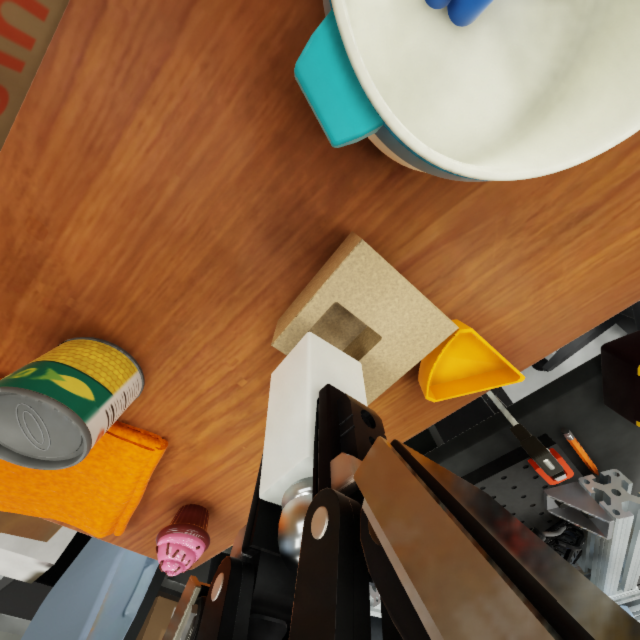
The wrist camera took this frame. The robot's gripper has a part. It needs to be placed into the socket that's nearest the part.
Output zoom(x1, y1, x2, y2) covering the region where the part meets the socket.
zoom(220, 200, 450, 430)
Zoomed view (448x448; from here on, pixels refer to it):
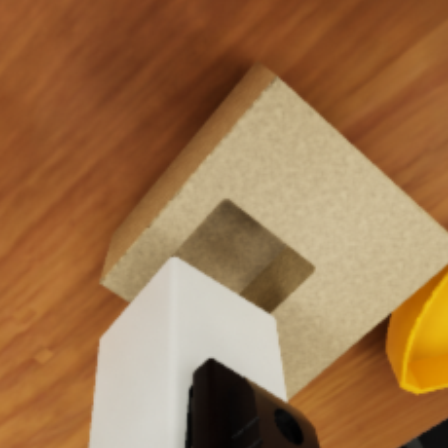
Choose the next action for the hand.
Tilt the part's tail end 4° closer to the camera, pivoting on its leading end. Turn it 2° clockwise, as seen from its tail end. Shift the part 14.2 mm right and 3.8 mm closer to the camera. Then guide it straight in.
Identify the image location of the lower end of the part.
(186, 328)
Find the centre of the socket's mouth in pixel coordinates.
(231, 277)
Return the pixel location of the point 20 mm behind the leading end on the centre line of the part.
(187, 383)
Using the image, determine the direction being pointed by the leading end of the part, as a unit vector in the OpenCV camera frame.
[-0.03, -0.50, 0.87]
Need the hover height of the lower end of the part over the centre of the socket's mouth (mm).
18.1 mm
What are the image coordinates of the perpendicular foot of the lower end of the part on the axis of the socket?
(237, 311)
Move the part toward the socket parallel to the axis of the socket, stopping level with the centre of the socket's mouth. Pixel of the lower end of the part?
(186, 292)
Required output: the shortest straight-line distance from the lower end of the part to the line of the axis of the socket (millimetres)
14.7 mm
